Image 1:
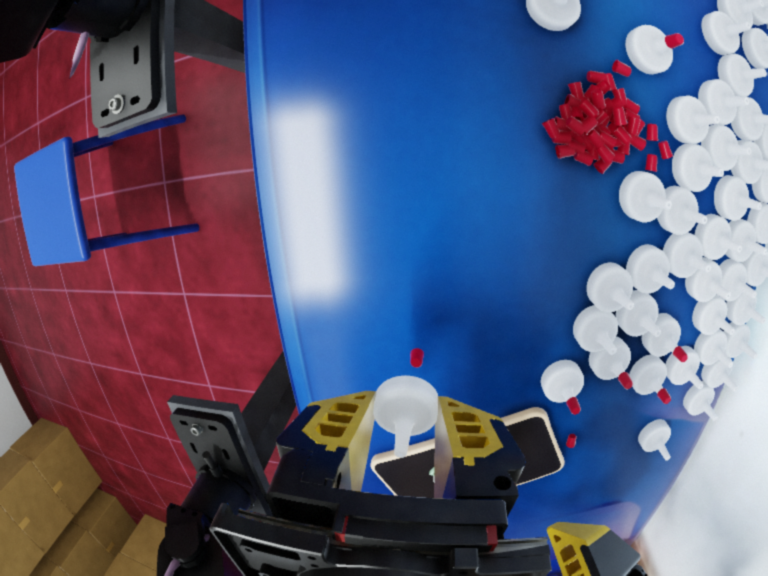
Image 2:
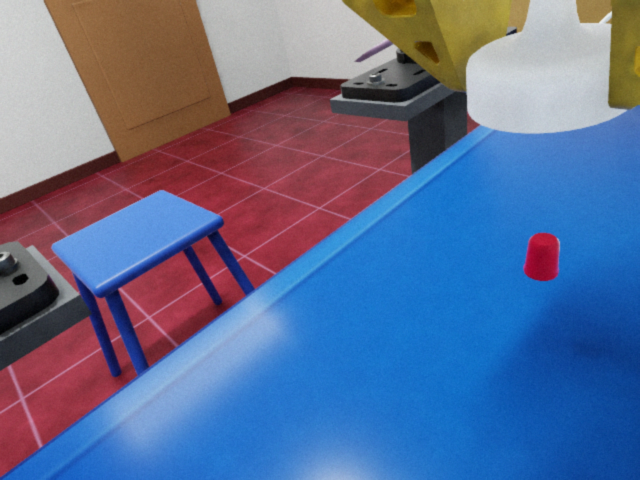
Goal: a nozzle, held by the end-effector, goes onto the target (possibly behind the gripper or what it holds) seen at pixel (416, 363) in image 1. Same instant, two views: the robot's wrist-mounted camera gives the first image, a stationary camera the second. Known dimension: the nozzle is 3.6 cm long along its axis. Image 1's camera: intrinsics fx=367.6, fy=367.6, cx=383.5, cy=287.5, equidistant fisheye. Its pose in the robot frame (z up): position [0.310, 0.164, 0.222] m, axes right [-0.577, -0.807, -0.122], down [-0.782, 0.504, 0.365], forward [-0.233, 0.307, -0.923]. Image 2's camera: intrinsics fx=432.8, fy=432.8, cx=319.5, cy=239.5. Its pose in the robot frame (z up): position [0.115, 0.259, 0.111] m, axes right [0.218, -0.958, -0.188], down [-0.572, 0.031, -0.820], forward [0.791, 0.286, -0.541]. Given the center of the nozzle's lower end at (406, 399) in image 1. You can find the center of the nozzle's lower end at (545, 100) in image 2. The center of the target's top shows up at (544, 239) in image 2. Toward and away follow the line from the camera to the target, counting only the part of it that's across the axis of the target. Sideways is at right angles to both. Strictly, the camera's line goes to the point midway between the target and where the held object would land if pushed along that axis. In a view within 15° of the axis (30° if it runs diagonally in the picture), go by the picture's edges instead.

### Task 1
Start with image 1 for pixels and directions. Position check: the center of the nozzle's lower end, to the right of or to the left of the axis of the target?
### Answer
left
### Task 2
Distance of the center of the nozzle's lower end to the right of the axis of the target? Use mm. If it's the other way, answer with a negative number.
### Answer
-3
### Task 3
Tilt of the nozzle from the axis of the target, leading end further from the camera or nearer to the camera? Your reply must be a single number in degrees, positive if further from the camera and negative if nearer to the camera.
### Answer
-4
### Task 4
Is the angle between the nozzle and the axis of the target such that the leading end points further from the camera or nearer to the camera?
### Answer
nearer
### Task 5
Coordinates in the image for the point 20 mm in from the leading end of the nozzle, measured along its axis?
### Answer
(403, 428)
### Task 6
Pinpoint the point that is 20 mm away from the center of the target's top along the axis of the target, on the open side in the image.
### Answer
(414, 383)
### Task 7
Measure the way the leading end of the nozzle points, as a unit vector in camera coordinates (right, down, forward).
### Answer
[0.12, -0.42, 0.90]
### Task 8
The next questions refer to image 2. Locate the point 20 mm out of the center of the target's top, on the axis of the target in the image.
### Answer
(552, 167)
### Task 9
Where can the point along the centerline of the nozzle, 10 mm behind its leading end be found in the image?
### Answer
(548, 53)
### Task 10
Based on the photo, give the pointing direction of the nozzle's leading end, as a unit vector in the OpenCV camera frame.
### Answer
[0.24, 0.79, 0.57]
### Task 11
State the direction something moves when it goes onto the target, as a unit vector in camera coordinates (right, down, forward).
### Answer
[0.19, 0.82, 0.54]
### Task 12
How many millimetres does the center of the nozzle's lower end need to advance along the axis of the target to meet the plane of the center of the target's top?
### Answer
35 mm
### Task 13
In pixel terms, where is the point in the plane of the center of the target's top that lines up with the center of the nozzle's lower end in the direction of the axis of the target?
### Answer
(533, 234)
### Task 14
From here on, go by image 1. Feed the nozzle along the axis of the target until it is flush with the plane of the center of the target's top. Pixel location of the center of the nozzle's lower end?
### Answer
(411, 362)
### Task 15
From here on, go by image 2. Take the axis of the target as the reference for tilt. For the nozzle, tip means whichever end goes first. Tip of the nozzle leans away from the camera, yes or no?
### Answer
Yes
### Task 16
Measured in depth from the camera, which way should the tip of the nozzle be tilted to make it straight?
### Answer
Toward the camera
